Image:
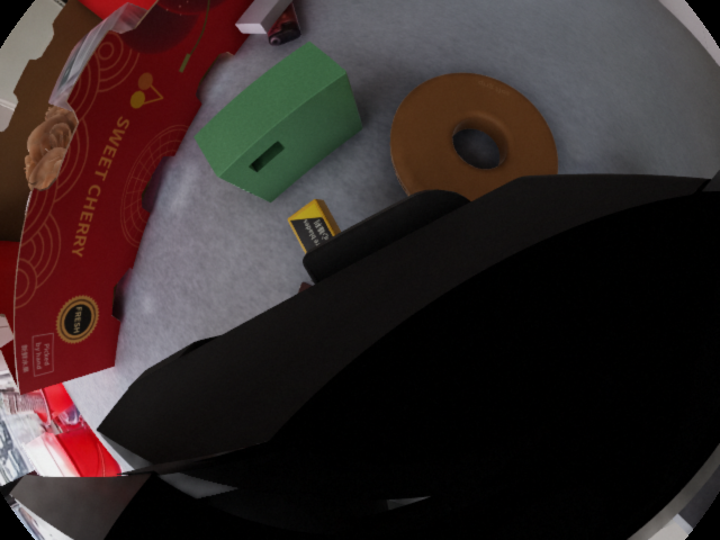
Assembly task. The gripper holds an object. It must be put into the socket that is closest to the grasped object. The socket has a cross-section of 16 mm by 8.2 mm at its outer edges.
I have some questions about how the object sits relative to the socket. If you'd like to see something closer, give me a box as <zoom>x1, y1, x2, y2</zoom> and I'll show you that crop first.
<zoom>210, 120, 350, 260</zoom>
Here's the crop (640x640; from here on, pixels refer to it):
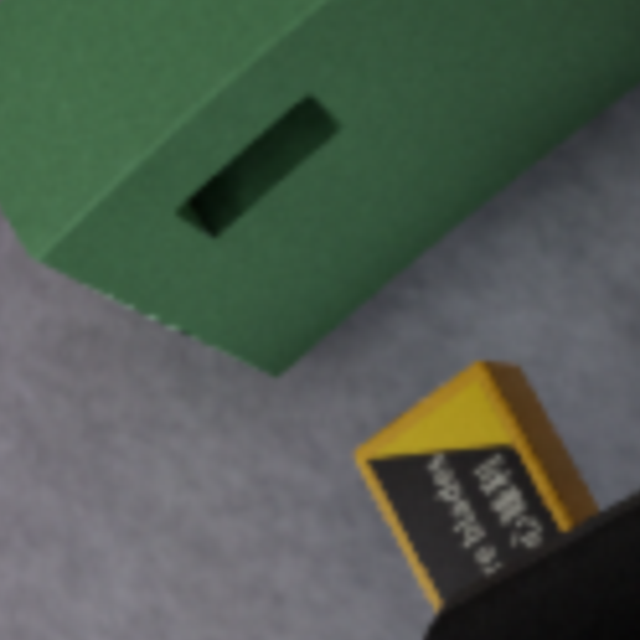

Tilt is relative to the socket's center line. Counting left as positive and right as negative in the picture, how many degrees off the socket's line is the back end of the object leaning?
8°

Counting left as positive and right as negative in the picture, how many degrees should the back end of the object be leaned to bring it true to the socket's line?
-8°

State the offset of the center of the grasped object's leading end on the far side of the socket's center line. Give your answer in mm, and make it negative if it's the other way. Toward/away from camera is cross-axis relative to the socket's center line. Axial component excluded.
5

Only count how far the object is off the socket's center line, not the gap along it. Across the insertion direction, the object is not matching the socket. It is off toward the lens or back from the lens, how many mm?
Back from the lens, 5 mm.

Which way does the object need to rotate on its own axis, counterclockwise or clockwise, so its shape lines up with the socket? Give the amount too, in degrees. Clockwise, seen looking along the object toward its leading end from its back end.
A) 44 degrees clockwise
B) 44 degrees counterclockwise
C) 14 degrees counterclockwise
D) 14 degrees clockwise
D

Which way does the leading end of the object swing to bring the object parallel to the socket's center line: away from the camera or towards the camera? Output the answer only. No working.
Away

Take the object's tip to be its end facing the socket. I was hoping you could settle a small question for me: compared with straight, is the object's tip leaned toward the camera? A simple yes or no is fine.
Yes
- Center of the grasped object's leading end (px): (433, 405)
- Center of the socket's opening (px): (259, 168)
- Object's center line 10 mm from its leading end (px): (487, 504)
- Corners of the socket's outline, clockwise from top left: (172, 212), (309, 92), (344, 127), (214, 239)
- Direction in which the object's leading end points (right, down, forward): [-0.48, -0.87, 0.01]
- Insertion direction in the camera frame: [-0.61, -0.79, 0.08]

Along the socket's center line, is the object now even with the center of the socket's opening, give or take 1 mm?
No
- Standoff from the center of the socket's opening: 27 mm
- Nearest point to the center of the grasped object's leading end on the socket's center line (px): (424, 387)
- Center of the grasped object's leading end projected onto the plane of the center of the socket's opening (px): (272, 192)
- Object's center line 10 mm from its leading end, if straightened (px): (500, 493)
